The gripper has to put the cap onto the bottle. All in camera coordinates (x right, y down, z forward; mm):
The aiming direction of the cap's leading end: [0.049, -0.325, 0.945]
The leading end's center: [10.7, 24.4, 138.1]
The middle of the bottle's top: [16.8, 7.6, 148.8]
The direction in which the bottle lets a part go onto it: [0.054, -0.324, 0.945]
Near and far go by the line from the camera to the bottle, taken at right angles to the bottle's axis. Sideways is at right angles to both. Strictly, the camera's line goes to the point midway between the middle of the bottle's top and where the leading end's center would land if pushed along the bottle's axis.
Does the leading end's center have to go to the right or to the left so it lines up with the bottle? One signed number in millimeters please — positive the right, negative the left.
7

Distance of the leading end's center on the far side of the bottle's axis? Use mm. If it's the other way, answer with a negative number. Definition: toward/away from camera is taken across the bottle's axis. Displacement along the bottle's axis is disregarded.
12

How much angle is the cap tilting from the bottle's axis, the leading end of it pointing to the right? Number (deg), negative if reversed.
0
